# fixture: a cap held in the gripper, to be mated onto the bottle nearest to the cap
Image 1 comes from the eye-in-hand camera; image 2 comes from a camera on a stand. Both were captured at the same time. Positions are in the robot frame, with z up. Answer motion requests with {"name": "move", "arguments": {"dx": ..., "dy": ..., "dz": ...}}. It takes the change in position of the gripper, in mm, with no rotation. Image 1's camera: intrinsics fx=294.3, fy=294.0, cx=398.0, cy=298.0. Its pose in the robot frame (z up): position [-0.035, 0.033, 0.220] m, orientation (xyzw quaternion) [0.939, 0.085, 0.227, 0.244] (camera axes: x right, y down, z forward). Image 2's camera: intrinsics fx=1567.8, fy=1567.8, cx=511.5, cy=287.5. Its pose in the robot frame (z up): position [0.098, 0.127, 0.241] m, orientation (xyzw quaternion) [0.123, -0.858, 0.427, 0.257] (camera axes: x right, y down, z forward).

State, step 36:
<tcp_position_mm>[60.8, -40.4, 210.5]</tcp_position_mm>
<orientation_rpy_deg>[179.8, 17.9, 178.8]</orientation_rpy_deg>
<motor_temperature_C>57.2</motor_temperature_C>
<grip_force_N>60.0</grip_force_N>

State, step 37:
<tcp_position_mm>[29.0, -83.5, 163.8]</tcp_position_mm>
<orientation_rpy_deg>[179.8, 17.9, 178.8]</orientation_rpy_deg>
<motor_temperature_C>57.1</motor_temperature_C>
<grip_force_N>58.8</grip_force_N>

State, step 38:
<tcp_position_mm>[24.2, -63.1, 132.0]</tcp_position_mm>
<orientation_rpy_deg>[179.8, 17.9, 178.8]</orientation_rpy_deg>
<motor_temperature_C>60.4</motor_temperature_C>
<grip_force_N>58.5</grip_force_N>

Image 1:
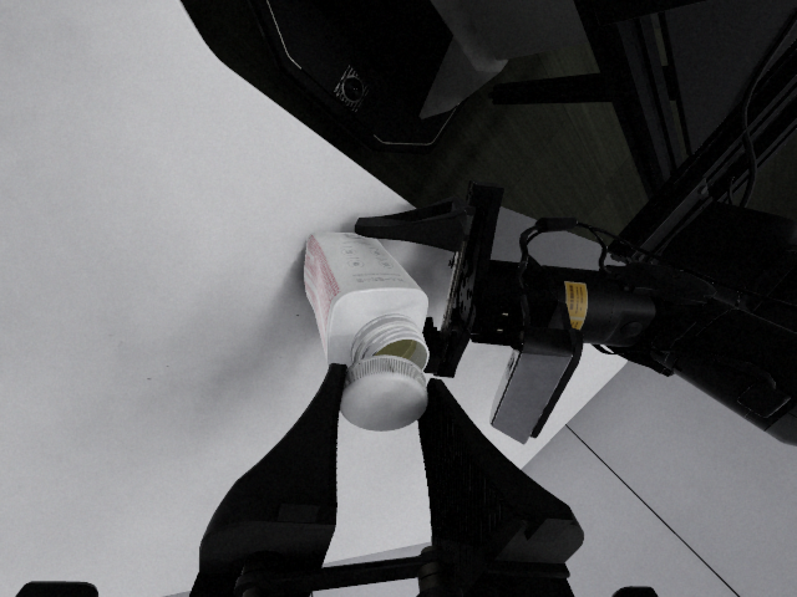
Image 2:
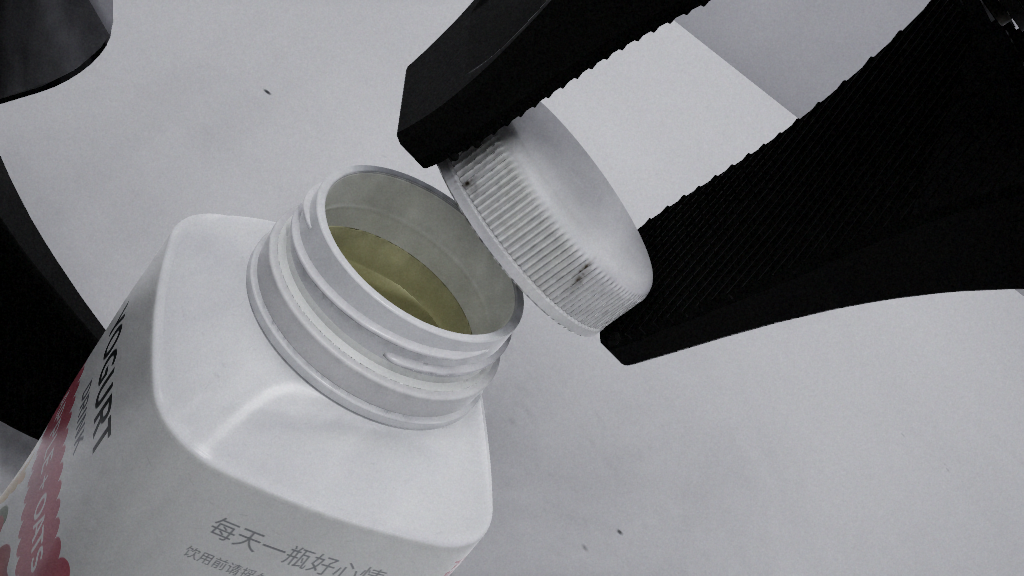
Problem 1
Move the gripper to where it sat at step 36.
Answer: {"name": "move", "arguments": {"dx": 36.6, "dy": 22.7, "dz": 78.5}}

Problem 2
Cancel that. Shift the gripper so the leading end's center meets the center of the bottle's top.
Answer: {"name": "move", "arguments": {"dx": 10.3, "dy": 3.6, "dz": -8.6}}
